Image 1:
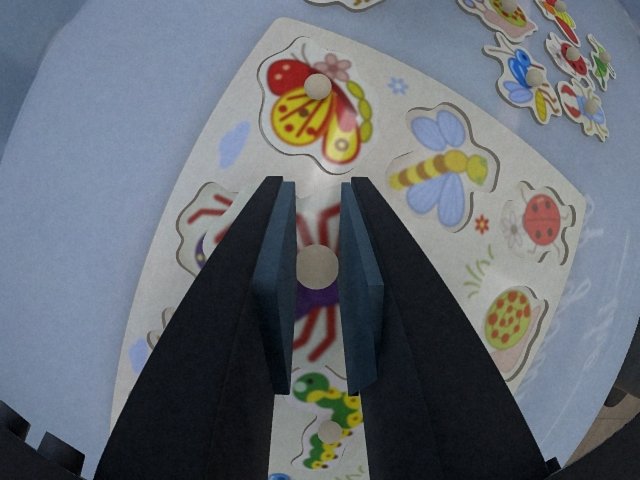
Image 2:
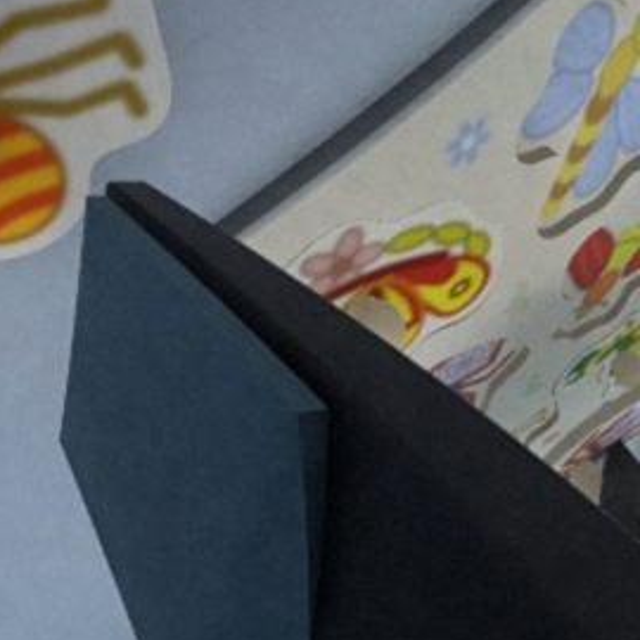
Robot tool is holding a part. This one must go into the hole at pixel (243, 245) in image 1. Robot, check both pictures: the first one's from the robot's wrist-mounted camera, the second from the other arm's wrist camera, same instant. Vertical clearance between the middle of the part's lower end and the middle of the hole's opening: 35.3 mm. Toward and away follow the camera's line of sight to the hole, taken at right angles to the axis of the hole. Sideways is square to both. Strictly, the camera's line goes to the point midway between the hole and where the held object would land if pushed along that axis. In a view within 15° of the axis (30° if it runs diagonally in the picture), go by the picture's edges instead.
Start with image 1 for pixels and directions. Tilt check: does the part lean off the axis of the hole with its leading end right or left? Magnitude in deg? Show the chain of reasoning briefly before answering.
Leading end at [309, 276]
10 mm back along its center line: [308, 281]
If it were straight, that would be at [308, 281]
The difference has a component of 0.5 px left
At about 3.69 px/mm, that's 0.5 / 3.69 = 0.1 mm
Its back end leans asin(0.1 / 10) = 1° that way, so its leading end points right
Answer: Right, 1°
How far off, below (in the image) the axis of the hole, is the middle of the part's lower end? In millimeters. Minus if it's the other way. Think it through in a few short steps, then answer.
Leading end at [309, 276], hole at [243, 245]
Gap along the axis ≈ 35.3 mm
Pushed straight in, it lands at [309, 263]
Its miss has a component of 18.7 px down in the image
Scale that way ≈ 2.31 px/mm
Offset = 18.7 / 2.31 = 8.1 mm
Answer: 8.1
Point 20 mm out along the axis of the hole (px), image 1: [230, 247]
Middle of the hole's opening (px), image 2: [431, 415]
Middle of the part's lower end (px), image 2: [572, 459]
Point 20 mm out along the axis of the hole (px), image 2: [459, 475]
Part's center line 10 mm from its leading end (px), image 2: [587, 492]
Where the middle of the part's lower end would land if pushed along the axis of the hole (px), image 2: [513, 352]
